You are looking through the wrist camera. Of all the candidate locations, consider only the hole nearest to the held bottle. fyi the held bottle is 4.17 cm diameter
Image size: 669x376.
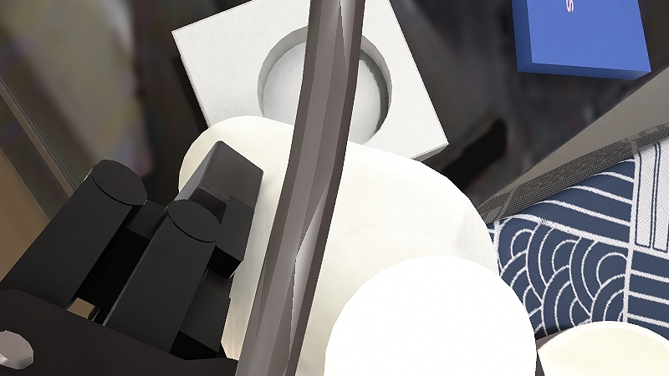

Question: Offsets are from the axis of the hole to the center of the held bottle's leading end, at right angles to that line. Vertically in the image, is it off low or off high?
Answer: Low
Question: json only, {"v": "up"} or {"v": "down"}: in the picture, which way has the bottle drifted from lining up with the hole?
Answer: {"v": "down"}
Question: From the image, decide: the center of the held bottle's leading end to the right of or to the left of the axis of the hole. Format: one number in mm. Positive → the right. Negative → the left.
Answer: -23.0
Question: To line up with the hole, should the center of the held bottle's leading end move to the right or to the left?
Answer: Right
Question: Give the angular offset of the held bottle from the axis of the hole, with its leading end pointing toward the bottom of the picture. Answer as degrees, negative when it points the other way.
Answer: -9
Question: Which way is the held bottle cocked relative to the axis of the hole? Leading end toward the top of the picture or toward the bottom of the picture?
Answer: Up
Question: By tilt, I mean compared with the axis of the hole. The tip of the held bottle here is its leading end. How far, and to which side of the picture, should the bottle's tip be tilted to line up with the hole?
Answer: 11° to the right
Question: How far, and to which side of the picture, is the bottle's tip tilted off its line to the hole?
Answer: 11° to the left
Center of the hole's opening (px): (324, 89)
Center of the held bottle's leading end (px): (248, 183)
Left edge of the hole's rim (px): (256, 89)
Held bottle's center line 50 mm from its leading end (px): (267, 202)
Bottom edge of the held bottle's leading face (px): (246, 251)
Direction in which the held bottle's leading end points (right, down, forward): [-0.24, -0.05, 0.97]
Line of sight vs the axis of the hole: 9°
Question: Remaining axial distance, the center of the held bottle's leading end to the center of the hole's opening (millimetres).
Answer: Hard to tell when looking along the axis: roughly 0 to 24 mm. A side view would help.
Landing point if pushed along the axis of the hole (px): (251, 185)
